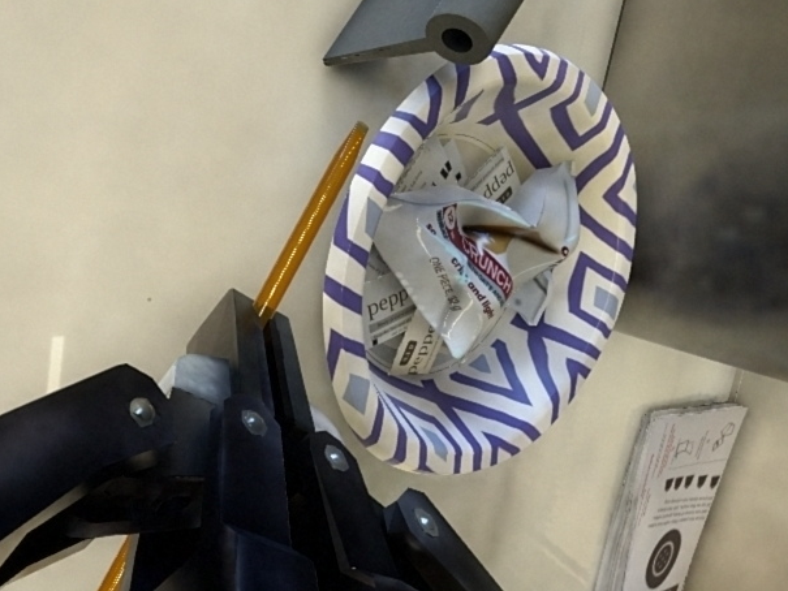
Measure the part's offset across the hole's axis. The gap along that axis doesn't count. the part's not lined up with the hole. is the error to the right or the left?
to the left
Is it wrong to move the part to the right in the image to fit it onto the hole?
No
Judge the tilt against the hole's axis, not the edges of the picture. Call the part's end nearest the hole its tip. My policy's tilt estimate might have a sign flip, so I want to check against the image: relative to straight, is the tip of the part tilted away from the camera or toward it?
The tip is tilted toward the camera.
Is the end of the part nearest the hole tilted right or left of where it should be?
left
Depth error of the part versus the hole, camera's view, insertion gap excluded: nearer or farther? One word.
farther
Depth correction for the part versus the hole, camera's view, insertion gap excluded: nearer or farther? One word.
nearer
